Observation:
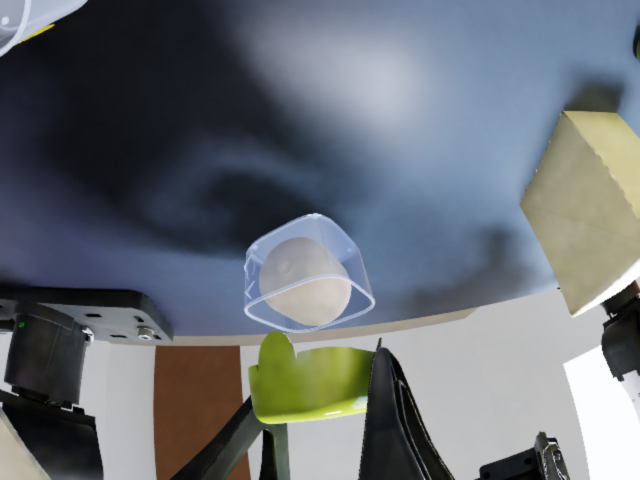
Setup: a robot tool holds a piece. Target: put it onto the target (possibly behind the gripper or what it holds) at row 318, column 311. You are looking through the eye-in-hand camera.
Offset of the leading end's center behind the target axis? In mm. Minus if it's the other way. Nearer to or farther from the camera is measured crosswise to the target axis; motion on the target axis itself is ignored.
-0.1
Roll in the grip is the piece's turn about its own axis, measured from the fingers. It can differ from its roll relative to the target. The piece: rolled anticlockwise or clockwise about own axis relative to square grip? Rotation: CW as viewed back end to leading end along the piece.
anticlockwise
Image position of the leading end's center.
(314, 341)
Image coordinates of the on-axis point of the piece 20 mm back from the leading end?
(321, 391)
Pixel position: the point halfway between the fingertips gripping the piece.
(323, 375)
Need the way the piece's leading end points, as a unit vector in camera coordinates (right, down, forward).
[-0.14, -0.81, 0.58]
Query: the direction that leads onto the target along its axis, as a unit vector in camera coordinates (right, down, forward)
[-0.14, -0.80, 0.59]
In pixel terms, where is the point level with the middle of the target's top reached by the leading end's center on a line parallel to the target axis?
(311, 318)
